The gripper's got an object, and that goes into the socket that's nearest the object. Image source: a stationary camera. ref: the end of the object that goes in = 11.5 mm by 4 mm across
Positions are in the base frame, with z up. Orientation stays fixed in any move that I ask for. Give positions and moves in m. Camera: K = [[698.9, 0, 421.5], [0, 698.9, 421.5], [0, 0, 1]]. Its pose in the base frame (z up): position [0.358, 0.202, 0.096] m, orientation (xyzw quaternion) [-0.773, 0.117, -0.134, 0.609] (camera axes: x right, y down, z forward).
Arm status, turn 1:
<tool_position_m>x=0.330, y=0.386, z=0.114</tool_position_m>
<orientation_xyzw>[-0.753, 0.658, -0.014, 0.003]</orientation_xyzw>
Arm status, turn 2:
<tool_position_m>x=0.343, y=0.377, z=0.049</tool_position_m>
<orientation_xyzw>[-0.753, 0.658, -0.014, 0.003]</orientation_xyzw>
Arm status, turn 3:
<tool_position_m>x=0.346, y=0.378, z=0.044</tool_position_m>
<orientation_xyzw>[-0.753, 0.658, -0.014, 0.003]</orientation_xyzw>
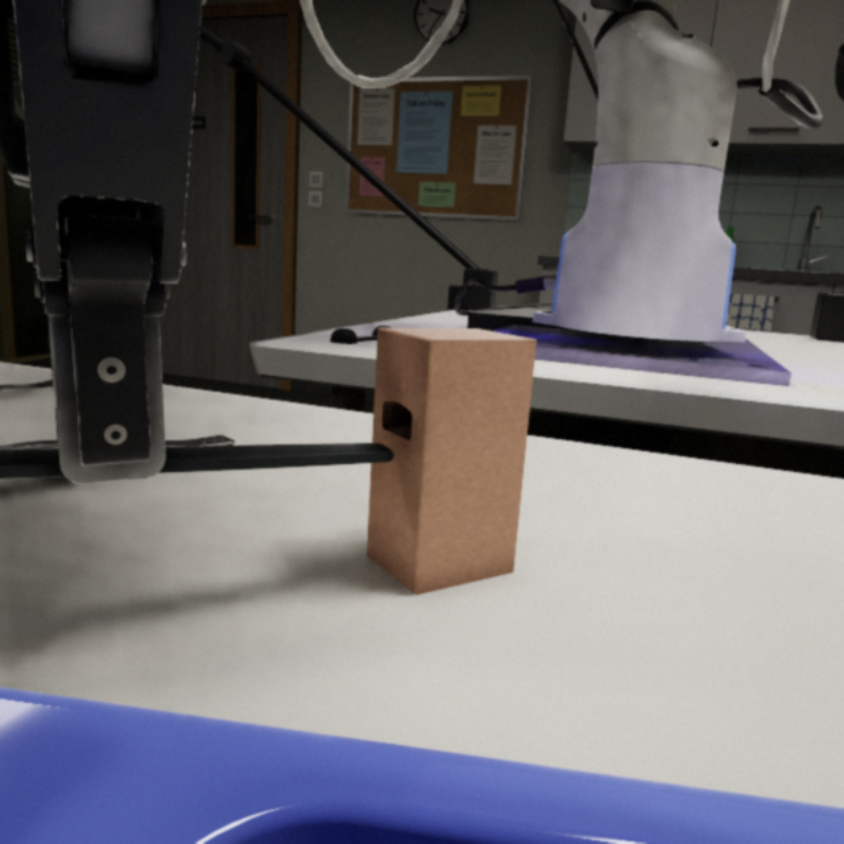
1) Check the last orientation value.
[-0.753, 0.658, -0.014, 0.003]

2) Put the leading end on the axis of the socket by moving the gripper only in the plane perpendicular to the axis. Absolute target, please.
x=0.345, y=0.382, z=0.053
